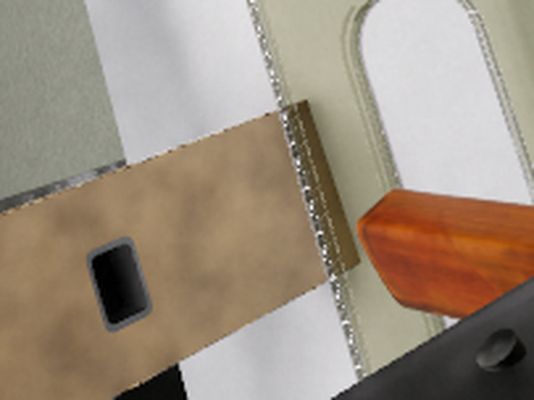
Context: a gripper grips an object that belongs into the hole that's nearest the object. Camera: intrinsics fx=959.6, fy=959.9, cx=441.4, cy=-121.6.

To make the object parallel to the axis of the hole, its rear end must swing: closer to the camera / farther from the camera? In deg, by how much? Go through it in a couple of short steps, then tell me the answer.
Leading end at (394, 246)
20 mm back along its center line: (473, 259)
If it were straight, that would be at (475, 236)
The difference has a component of 3.2 px closer to the camera
At about 5.61 px/mm, that's 3.2 / 5.61 = 0.6 mm
Its rear end leans asin(0.6 / 20) = 2° that way, so its leading end points farther from the camera
So: farther, 2°
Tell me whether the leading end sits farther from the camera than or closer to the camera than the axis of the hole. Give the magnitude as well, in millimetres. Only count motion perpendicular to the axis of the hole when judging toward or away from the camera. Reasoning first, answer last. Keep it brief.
Leading end at (394, 246), hole at (119, 283)
Gap along the axis ≈ 124.7 mm
Pushed straight in, it lands at (111, 280)
Its miss has a component of 7.9 px closer to the camera
Scale that way ≈ 4.03 px/mm
Offset = 7.9 / 4.03 = 2.0 mm
So: closer, 2.0 mm
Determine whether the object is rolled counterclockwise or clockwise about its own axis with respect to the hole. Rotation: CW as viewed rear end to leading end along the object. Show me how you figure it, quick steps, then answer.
Across its leading end, its midline runs from (372, 267) to (415, 225)
Matched to the hole, that would run from (369, 259) to (419, 233)
So it's rolled about 16° counterclockwise
So: counterclockwise
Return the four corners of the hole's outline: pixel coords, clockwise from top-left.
(89, 258), (129, 241), (149, 307), (109, 327)
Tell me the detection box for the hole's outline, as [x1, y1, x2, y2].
[89, 241, 149, 327]
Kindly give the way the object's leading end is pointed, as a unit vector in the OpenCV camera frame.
[-0.59, 0.21, 0.78]
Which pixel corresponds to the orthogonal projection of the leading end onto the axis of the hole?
(405, 250)
